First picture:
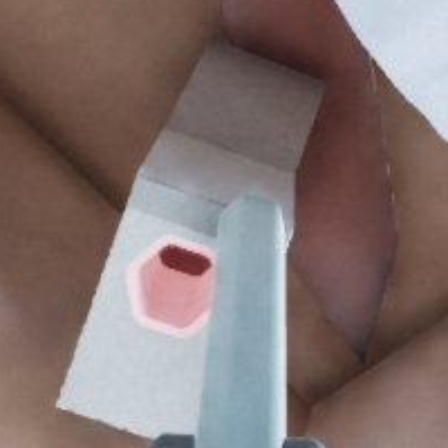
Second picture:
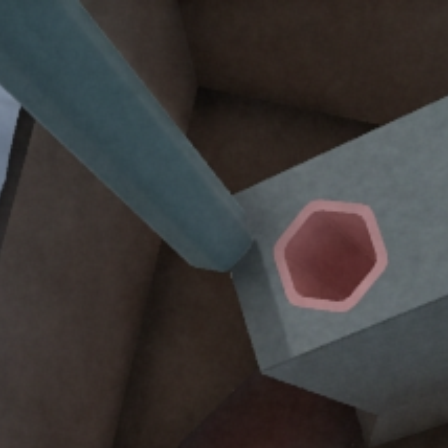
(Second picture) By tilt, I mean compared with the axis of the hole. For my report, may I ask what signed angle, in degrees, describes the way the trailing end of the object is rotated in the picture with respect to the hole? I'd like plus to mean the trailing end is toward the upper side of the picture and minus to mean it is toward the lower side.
+5°
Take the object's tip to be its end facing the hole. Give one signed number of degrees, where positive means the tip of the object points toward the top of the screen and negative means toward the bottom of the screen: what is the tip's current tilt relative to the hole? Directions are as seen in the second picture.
-5
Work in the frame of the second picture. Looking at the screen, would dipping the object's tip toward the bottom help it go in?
No
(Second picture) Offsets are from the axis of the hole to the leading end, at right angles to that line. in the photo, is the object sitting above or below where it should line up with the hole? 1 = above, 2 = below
1
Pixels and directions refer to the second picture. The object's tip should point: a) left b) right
b
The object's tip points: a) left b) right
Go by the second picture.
a
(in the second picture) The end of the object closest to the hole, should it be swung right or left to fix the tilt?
It should be swung right.
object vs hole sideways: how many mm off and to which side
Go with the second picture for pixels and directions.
13.0 mm, left
